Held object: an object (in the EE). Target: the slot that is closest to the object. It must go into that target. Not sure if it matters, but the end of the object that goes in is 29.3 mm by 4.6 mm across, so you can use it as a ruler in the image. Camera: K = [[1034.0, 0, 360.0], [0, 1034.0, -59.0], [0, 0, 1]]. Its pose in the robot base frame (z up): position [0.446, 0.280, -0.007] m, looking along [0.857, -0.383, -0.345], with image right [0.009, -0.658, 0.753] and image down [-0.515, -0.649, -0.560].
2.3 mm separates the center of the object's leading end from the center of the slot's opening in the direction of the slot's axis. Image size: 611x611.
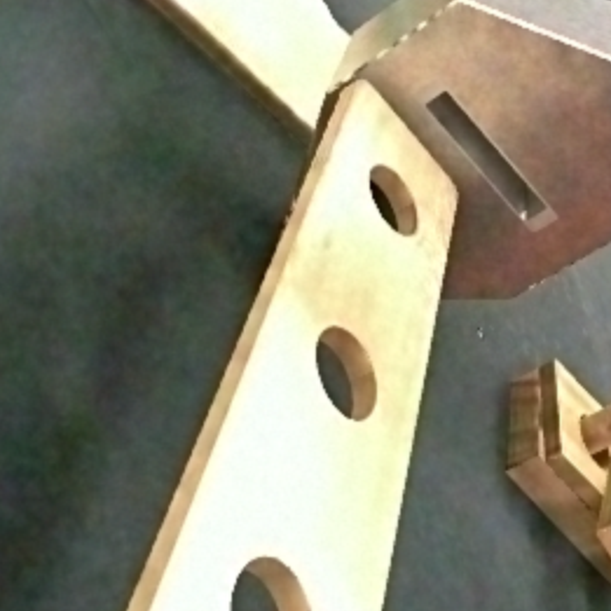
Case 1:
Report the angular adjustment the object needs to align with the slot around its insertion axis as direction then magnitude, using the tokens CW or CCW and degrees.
CCW 2

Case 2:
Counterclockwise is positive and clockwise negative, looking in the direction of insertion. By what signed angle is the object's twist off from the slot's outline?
-2°

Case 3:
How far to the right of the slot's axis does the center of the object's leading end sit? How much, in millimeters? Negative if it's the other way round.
-15.8

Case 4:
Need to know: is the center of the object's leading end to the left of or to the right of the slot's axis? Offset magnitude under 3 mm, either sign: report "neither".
left

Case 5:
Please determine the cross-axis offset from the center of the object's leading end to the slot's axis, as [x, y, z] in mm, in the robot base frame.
[-3.3, -12.3, 9.4]

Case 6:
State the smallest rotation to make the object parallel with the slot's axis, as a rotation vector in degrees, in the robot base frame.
[1, 3, -2]

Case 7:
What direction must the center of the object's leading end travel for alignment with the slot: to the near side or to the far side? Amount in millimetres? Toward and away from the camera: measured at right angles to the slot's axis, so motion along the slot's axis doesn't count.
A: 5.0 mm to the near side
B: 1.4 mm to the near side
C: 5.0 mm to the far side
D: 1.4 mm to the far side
D

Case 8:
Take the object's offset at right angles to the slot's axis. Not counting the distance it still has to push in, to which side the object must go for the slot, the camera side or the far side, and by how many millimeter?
To the far side, 1.4 mm.

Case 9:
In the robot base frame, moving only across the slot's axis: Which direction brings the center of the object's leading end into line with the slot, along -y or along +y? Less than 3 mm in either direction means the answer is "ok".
-y

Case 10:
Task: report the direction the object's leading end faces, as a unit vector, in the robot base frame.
[0.97, -0.23, 0.05]

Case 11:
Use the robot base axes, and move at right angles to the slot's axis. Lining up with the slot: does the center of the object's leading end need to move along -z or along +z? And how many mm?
9.4 mm +z

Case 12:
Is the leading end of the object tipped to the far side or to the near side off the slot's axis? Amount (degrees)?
3° to the near side

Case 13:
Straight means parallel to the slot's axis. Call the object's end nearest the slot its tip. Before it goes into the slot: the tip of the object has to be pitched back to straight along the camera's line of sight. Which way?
Away from the lens
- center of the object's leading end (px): (402, 137)
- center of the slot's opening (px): (486, 156)
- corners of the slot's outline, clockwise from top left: (424, 104), (445, 90), (547, 208), (525, 221)
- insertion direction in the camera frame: [0.18, -0.33, 0.93]
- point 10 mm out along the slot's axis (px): (482, 186)
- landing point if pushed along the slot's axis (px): (403, 131)
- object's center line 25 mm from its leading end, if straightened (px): (379, 215)
